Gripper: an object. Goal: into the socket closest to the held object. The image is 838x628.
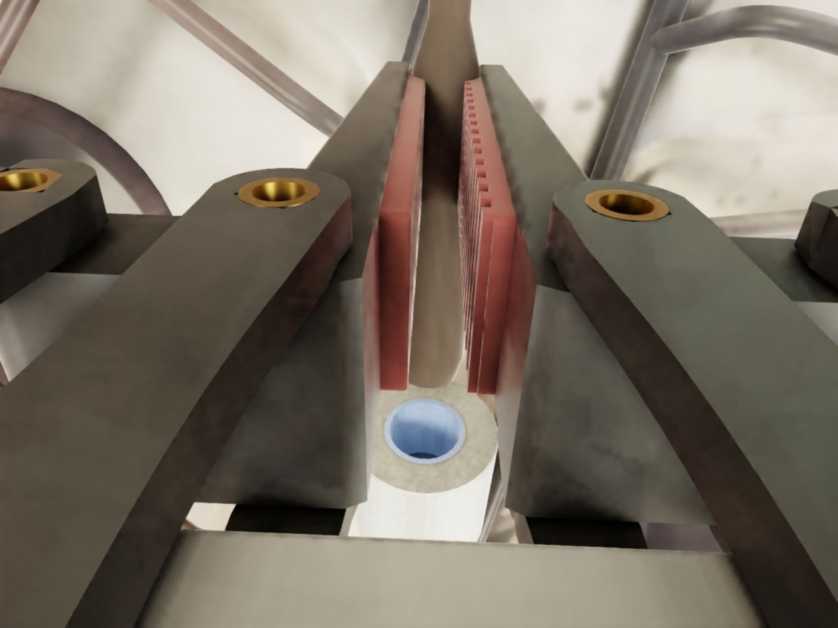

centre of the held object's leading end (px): (428, 377)
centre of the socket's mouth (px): (424, 429)
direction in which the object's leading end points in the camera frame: [-0.04, 0.90, 0.44]
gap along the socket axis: 16 mm
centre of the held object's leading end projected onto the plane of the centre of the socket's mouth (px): (425, 423)
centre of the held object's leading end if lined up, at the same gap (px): (427, 384)

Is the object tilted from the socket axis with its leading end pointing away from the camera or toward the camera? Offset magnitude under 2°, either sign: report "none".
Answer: toward

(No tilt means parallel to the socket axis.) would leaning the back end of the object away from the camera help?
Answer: no

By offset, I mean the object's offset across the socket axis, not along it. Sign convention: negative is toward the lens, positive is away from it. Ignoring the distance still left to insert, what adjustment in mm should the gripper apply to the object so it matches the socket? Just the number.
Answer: -2

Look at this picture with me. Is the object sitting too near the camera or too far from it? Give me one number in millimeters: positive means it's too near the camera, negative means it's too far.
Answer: -2 mm
